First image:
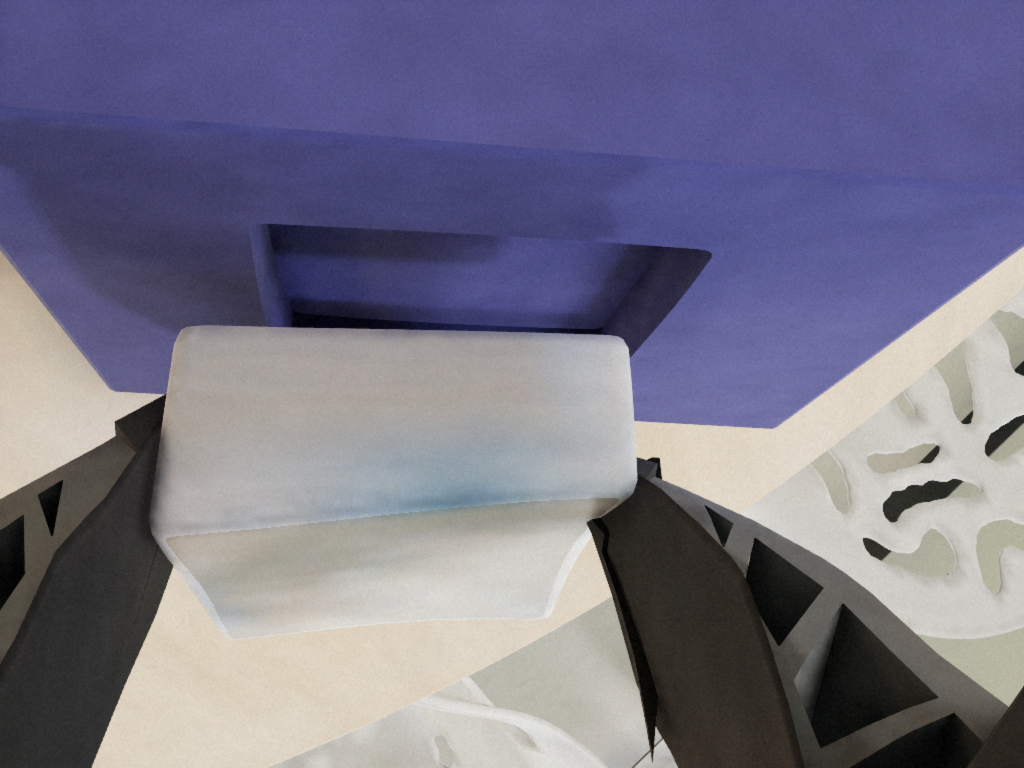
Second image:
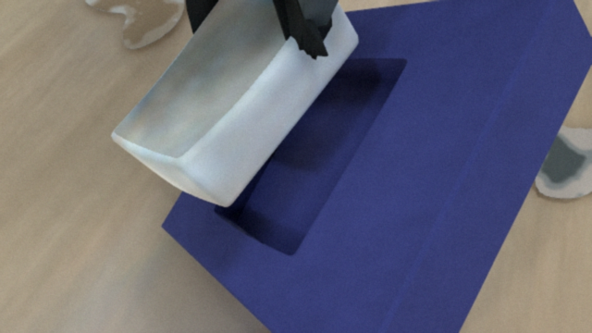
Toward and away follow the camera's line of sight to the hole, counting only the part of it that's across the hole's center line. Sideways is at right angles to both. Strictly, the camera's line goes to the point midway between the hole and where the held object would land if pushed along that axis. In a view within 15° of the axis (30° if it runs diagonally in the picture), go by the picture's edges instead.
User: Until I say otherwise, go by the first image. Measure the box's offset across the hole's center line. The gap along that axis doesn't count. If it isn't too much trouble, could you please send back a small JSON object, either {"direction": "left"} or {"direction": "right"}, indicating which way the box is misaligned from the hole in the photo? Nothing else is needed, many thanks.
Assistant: {"direction": "left"}
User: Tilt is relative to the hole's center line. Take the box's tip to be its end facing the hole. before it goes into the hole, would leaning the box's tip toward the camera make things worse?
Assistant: no
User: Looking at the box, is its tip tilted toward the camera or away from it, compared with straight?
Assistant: away
